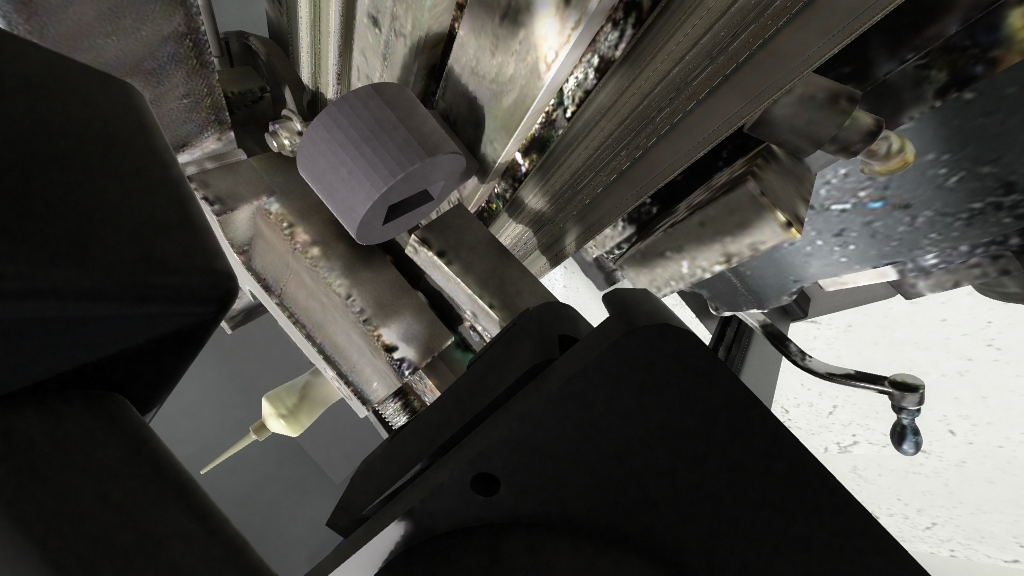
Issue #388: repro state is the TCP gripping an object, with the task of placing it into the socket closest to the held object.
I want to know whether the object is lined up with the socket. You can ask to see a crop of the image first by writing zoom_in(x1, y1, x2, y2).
zoom_in(320, 130, 580, 390)
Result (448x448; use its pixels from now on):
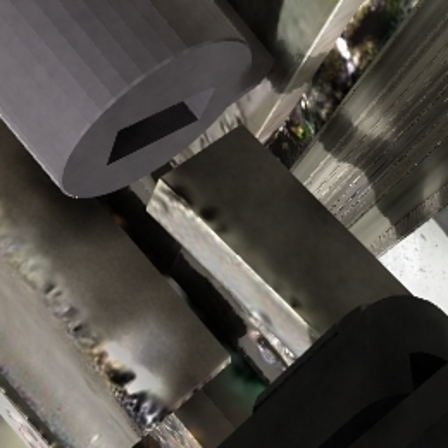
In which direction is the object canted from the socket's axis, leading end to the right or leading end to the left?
left
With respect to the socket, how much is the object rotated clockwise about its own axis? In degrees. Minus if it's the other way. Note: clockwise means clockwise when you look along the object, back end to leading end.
2
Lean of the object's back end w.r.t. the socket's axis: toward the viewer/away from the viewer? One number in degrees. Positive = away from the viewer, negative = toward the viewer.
0
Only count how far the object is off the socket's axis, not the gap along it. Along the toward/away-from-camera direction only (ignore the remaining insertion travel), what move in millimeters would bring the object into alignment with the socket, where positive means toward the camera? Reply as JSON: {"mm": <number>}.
{"mm": -6}
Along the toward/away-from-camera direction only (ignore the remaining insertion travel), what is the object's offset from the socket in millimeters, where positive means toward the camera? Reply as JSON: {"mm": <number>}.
{"mm": 6}
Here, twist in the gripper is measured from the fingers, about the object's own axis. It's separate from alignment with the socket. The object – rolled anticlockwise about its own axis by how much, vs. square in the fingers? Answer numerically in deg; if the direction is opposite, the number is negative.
36
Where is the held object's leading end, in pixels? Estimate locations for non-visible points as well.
(194, 164)
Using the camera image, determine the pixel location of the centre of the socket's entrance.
(162, 124)
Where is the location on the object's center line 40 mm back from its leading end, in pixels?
(306, 275)
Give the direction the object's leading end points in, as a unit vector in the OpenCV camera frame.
[-0.71, -0.70, -0.04]
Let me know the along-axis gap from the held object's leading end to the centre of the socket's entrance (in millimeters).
15 mm
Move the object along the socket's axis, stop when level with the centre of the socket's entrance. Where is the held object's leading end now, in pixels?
(156, 119)
